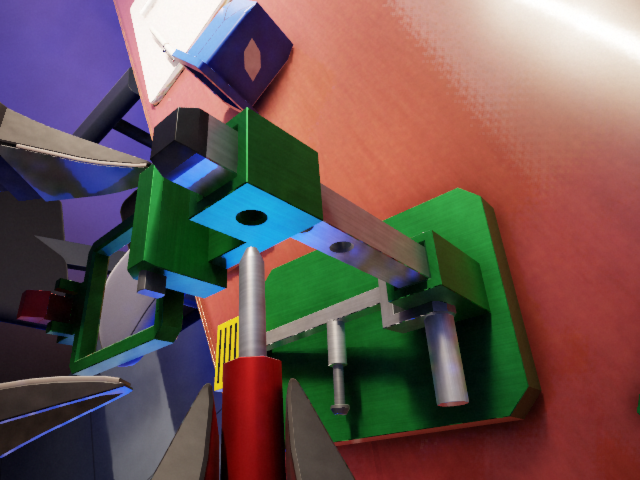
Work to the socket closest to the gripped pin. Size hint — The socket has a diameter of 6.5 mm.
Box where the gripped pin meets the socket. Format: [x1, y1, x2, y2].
[140, 160, 410, 430]
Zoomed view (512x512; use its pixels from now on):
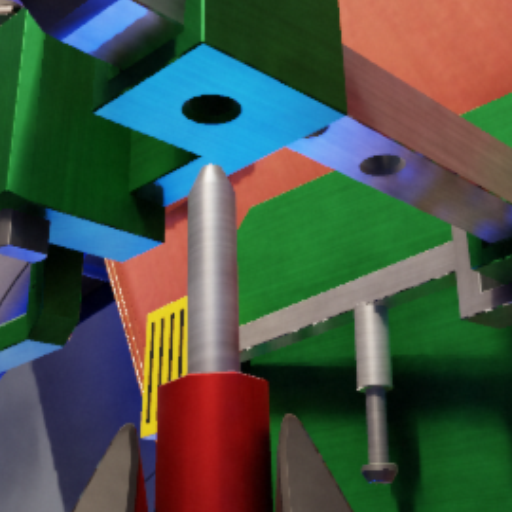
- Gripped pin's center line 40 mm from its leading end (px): [214, 491]
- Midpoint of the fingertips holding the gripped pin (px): [218, 453]
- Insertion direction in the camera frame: [-0.07, -0.88, 0.46]
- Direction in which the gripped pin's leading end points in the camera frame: [-0.08, -0.84, 0.53]
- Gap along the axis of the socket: 13.3 mm
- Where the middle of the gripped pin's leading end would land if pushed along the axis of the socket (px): [211, 80]
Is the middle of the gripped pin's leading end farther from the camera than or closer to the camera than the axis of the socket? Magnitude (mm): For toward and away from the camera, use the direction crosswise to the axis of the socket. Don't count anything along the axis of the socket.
Closer, 7.5 mm
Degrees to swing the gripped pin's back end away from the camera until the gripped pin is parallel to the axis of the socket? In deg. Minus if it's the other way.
5
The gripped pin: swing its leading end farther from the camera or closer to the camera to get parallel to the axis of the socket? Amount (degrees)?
Closer, 5°
